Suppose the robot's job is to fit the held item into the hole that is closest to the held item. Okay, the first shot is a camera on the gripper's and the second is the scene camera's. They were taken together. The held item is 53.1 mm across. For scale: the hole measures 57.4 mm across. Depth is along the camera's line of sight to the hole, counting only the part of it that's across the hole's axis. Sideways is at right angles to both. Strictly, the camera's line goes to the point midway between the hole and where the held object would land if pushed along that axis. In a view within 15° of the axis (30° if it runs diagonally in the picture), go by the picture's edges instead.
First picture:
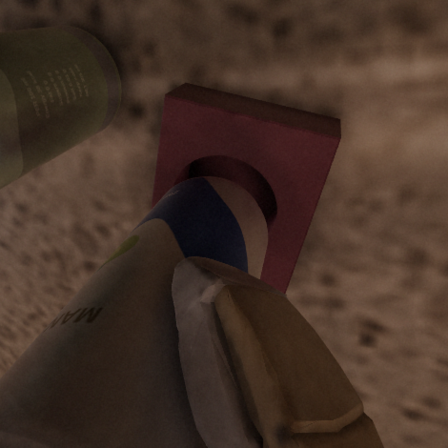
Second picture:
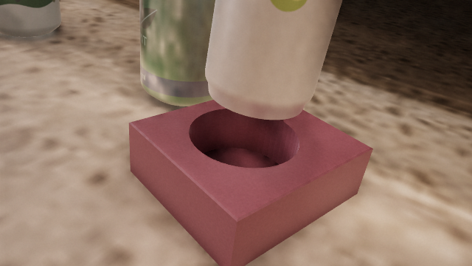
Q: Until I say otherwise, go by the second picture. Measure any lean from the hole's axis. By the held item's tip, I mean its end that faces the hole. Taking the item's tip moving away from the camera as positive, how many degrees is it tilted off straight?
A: -2°
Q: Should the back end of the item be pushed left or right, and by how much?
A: Left, 4°
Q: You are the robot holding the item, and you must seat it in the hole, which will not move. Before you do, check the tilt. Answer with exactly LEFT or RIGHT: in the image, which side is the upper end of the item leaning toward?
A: RIGHT
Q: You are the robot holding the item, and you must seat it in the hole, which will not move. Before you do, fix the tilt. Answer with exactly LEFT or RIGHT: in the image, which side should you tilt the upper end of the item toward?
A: LEFT
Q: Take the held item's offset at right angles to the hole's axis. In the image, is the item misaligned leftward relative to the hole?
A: No
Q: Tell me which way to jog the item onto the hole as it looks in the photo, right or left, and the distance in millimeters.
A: Left, 2.8 millimeters
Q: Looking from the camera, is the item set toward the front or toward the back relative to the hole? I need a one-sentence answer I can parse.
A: It is set toward the back.
